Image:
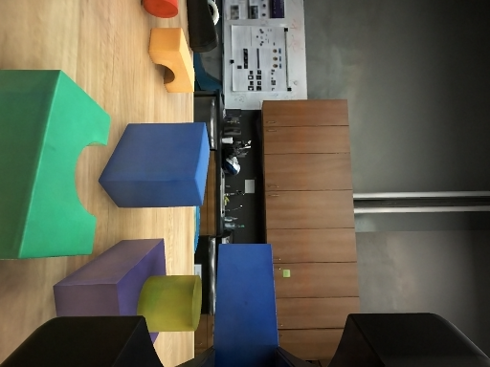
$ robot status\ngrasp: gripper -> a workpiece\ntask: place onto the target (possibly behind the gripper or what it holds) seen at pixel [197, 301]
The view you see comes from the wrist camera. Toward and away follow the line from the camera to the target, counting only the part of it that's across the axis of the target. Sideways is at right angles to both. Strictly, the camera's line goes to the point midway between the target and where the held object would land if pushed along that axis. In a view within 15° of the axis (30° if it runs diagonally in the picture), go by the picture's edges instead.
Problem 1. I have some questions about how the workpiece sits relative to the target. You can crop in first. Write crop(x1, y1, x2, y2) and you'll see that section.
crop(140, 187, 320, 367)
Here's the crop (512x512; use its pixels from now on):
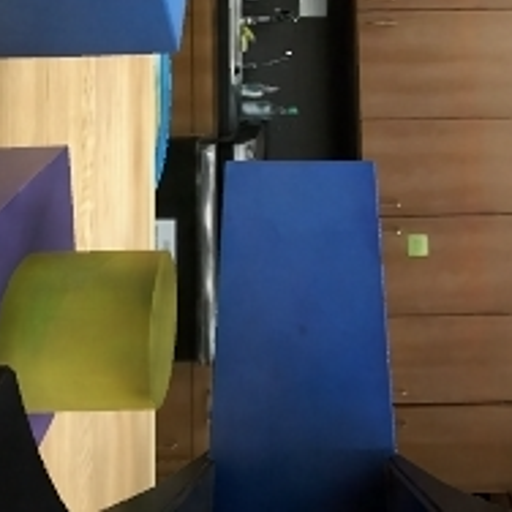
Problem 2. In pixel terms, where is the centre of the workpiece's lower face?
(229, 347)
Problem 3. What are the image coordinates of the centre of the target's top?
(165, 325)
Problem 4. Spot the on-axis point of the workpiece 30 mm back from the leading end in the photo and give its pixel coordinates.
(345, 346)
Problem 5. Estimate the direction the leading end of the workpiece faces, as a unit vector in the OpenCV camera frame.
[-1.00, 0.00, -0.01]
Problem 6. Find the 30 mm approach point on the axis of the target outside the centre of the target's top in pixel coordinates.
(275, 322)
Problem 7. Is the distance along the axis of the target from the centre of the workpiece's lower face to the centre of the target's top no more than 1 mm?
no
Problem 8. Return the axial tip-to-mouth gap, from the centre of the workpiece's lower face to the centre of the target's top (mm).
18.2 mm
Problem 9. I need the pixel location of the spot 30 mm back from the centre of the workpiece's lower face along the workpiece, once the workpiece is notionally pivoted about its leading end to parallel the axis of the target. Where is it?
(345, 344)
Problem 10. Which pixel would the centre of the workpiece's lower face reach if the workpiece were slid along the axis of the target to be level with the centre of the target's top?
(159, 349)
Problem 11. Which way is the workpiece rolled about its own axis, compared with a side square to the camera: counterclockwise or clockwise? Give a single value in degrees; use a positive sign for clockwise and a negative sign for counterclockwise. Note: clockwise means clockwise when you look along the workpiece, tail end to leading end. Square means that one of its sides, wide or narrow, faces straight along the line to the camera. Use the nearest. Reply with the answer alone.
3
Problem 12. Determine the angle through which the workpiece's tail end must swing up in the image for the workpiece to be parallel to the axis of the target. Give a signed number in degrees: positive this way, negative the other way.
1
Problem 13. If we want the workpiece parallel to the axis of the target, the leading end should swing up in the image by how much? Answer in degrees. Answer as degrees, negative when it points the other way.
-1
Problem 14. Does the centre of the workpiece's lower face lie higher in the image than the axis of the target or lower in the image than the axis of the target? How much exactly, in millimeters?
lower, 5.6 mm
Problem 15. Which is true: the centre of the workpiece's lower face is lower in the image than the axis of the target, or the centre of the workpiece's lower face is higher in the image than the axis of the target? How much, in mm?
lower, 5.6 mm
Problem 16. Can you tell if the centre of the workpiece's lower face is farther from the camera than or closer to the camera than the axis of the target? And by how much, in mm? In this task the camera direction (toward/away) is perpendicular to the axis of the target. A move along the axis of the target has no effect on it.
Can't tell exactly from this view: somewhere between 18.0 mm closer and 2.0 mm closer. A closer look or another angle would help.
